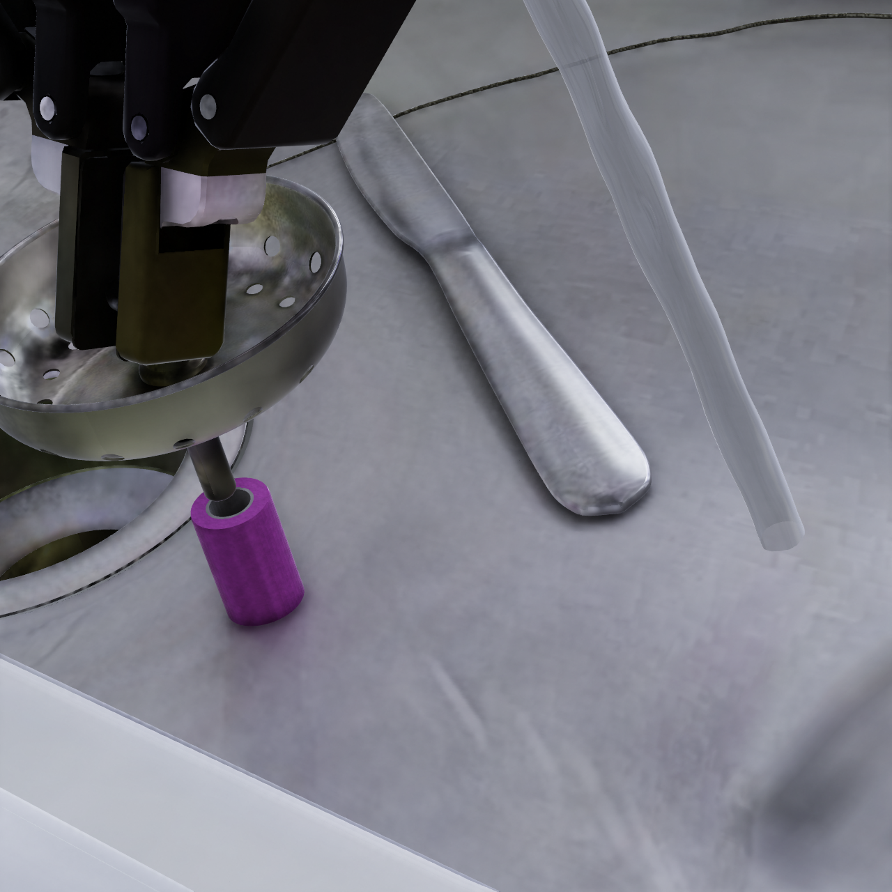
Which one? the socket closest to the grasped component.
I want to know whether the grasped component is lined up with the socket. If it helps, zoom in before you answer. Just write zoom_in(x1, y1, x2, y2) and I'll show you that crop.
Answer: zoom_in(100, 380, 330, 610)
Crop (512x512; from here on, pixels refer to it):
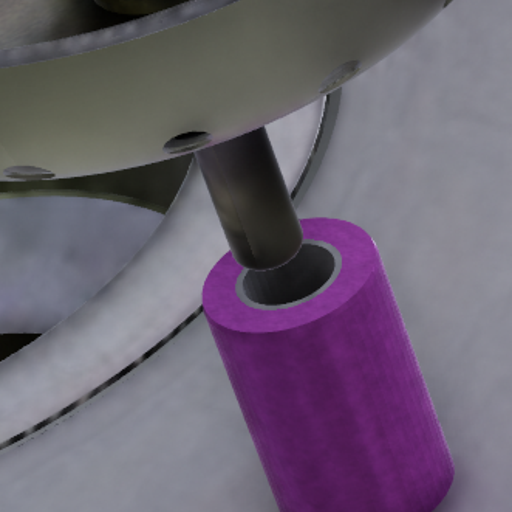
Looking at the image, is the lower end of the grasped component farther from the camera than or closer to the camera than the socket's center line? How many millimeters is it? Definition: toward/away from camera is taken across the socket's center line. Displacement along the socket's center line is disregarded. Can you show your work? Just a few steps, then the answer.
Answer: Bottom at (271, 253), socket at (288, 274)
Gap along the axis ≈ 5.6 mm
Pushed straight in, it lands at (289, 301)
Its miss has a component of 25.2 px closer to the camera
Scale that way ≈ 6.17 px/mm
Offset = 25.2 / 6.17 = 4.1 mm
=> Closer, 4.1 mm
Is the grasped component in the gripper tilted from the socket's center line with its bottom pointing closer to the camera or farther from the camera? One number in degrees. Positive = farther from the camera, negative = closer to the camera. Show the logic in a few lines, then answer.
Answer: Bottom at (271, 253)
20 mm back along its center line: (207, 80)
If it were straight, that would be at (207, 79)
The difference has a component of 0.4 px closer to the camera
At about 6.01 px/mm, that's 0.4 / 6.01 = 0.1 mm
Its top leans asin(0.1 / 20) = 0° that way
=> 0
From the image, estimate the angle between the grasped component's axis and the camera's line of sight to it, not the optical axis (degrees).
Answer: 56°
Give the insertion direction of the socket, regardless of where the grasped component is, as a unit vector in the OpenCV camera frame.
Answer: [0.24, 0.79, 0.57]
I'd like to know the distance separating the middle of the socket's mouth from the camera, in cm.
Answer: 51.9 cm
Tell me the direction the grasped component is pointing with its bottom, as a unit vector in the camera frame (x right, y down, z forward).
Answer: [0.24, 0.78, 0.57]
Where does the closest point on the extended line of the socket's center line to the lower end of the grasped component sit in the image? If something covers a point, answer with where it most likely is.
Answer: (271, 227)
